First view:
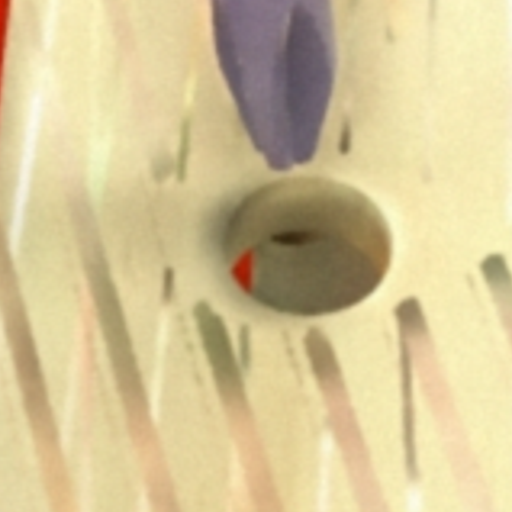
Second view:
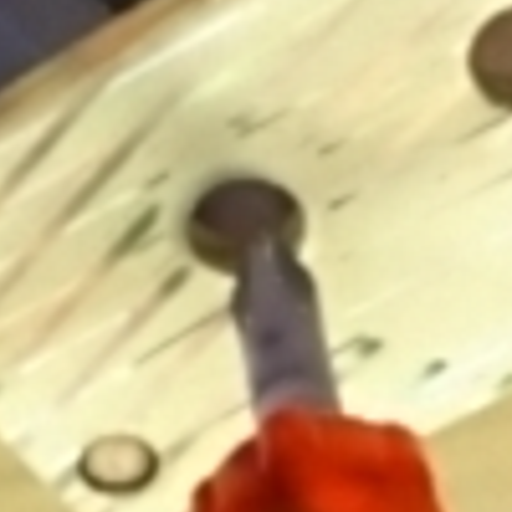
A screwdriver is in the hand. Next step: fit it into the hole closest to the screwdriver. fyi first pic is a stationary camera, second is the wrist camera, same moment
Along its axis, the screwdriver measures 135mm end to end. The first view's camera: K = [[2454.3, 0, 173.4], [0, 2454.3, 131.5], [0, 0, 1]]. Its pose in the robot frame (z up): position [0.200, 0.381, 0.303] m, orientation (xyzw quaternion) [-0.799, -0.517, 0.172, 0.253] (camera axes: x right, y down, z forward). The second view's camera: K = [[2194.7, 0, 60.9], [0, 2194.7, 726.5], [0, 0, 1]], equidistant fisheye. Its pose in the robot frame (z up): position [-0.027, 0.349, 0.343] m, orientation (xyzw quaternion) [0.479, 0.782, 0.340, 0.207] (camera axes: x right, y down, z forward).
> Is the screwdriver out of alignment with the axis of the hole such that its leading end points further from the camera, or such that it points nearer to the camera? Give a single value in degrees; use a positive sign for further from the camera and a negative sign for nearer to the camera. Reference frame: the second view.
+7

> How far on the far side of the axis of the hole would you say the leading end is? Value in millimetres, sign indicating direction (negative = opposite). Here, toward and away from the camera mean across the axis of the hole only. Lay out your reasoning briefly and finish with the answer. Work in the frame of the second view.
The second view: leading end at (263, 249), hole at (247, 229)
The first view: leading end at (286, 153), hole at (308, 243)
Let g be the gap along the axis, d the offset away from the second view's camera, and s the offset to the right in the second view
s ≈ 1.6 mm
In the second view it looks 2.5 mm out along the axis: 0.56 g + 0.83 d = 2.5
In the first view it looks 7.6 mm out along the axis: 0.55 g - 0.36 d + 0.76 s = 7.6
Solving: g = 9.4 mm, d = -3.3 mm
Answer: -3.3
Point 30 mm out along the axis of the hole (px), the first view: (321, 35)
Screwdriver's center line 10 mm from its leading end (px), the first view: (278, 76)
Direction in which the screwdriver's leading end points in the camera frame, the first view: [0.10, 0.65, 0.75]
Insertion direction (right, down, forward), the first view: [0.01, 0.58, 0.81]
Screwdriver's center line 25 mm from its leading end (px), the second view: (285, 355)
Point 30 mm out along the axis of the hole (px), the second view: (265, 380)
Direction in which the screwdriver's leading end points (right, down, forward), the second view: [-0.02, -0.64, 0.77]
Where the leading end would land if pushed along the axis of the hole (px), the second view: (257, 205)
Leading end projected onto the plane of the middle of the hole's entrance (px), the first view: (284, 214)

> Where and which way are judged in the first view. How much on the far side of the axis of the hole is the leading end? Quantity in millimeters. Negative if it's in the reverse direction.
+2.9

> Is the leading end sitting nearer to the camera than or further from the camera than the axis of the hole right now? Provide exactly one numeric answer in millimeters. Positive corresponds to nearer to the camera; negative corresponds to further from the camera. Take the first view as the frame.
-2.9

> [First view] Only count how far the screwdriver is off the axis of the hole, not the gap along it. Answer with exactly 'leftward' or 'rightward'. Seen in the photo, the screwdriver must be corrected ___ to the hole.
rightward

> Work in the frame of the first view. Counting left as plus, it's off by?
2.3 mm
